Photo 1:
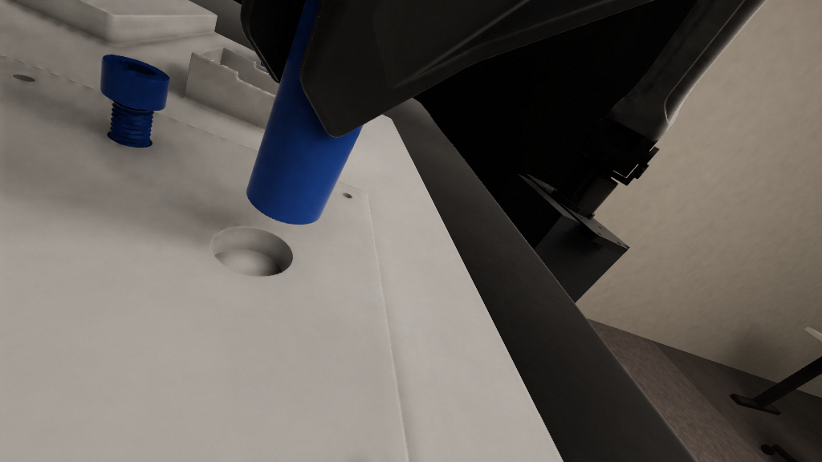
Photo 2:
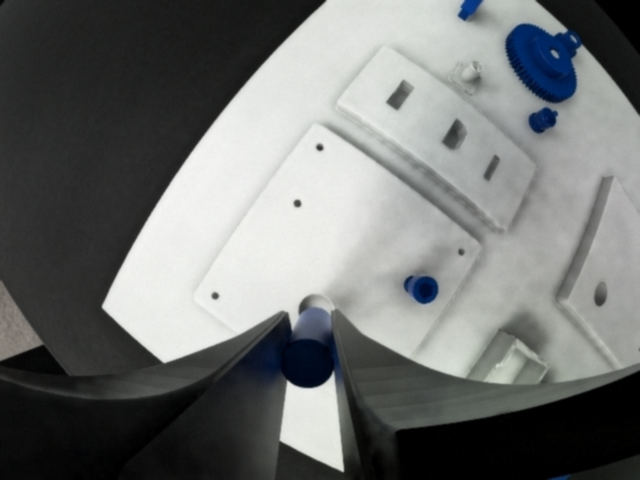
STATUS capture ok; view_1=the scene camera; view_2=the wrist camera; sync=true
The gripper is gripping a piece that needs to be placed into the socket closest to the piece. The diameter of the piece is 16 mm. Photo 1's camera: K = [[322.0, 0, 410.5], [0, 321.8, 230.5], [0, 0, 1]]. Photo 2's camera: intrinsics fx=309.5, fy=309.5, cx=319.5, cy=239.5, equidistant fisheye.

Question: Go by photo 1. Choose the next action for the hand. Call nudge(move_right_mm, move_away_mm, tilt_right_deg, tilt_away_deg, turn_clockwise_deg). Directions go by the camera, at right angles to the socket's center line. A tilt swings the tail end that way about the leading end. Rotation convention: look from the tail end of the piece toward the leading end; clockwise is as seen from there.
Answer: nudge(-2.8, -1.2, -1, 3, 0)
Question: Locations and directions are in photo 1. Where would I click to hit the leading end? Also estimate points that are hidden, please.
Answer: (285, 202)
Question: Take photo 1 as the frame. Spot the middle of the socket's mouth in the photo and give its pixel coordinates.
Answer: (254, 249)
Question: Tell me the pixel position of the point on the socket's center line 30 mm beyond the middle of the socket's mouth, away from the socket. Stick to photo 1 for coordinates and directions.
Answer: (294, 131)
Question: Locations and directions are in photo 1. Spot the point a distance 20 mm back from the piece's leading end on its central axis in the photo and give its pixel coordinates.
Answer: (317, 120)
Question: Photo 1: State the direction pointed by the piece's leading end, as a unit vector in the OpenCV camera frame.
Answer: [-0.49, 0.74, 0.46]
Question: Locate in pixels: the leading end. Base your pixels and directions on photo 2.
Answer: (315, 324)
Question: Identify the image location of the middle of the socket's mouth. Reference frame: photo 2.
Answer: (316, 311)
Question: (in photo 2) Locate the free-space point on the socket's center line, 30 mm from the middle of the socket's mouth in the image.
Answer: (317, 328)
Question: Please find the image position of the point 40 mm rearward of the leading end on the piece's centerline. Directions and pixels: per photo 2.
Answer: (308, 354)
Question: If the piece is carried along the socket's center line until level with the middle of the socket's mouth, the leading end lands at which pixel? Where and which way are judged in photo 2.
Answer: (315, 317)
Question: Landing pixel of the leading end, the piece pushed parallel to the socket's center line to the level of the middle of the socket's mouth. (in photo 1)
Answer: (268, 249)
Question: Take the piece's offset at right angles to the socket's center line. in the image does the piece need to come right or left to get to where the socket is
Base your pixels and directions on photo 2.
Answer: right
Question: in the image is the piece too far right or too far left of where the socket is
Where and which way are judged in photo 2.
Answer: too far left
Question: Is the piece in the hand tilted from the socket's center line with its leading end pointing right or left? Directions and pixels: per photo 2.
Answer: right
